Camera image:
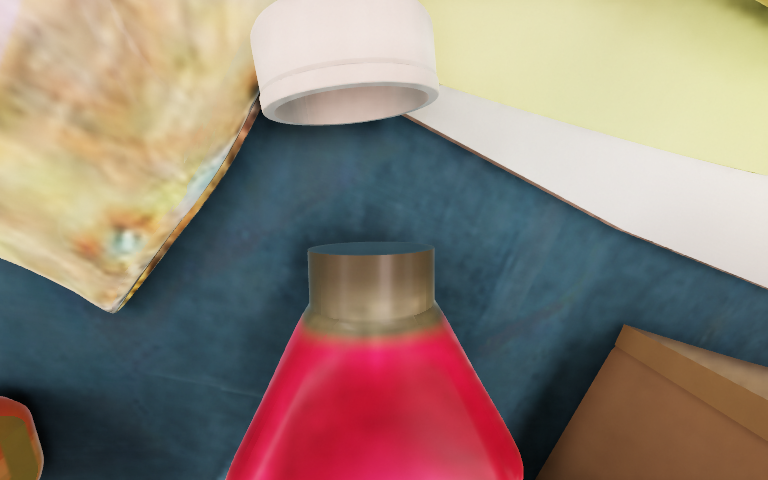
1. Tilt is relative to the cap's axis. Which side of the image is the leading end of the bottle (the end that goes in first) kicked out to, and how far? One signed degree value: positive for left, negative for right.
-7°

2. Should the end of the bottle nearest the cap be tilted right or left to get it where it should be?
left

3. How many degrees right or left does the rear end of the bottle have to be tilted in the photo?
7° right.

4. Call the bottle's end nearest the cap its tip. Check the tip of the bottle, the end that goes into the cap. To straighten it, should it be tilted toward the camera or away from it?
Toward the camera
